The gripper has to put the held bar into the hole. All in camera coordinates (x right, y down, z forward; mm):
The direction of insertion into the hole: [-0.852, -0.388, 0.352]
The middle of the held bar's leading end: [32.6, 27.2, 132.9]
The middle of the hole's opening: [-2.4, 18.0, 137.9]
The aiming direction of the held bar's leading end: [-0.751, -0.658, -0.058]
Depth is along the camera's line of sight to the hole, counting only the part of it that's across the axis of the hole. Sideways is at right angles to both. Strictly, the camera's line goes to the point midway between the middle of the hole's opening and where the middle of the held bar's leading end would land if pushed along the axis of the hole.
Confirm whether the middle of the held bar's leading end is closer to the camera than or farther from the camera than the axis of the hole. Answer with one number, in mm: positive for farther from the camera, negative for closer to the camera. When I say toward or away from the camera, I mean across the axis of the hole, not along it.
+7
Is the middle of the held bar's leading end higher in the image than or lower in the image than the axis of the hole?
Higher
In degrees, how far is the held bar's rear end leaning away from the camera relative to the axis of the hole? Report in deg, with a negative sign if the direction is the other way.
+26
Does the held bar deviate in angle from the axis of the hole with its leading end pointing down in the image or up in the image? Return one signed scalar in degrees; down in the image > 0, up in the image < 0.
-14
